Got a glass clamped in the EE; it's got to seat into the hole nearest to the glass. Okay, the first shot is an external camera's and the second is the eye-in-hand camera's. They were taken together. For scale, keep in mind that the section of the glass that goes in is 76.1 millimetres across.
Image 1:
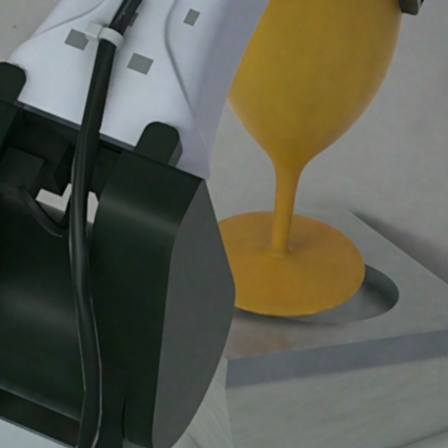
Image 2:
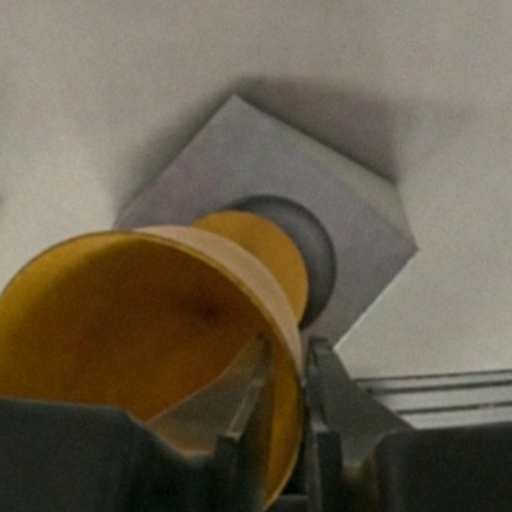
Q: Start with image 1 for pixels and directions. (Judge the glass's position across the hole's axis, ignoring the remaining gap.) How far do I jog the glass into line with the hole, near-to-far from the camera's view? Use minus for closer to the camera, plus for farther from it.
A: +6.0 mm
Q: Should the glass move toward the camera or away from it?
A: away
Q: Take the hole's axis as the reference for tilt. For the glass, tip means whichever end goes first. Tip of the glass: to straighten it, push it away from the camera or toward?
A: Toward
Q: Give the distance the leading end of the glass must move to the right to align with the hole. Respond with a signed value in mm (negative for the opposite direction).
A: +15.2
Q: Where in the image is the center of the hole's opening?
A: (310, 285)
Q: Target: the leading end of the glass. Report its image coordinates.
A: (277, 264)
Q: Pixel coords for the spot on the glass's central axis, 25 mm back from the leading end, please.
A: (282, 217)
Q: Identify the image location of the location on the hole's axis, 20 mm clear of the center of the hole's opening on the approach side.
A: (315, 243)
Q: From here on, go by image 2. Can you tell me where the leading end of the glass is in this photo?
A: (232, 286)
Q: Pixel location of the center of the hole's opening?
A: (261, 267)
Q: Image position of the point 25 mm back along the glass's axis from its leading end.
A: (224, 295)
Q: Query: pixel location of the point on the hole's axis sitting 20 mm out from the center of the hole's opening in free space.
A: (254, 264)
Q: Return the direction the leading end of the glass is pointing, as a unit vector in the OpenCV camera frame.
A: [0.05, -0.10, 0.99]
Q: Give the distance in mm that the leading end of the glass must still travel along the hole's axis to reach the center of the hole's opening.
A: 10.9 mm
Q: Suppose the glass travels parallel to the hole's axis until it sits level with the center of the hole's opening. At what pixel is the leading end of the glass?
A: (237, 287)
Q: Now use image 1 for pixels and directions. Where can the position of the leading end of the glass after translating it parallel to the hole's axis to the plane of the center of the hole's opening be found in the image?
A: (275, 287)
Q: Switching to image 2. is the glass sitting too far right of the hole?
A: no
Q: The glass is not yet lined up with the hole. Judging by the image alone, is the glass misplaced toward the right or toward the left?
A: Toward the left
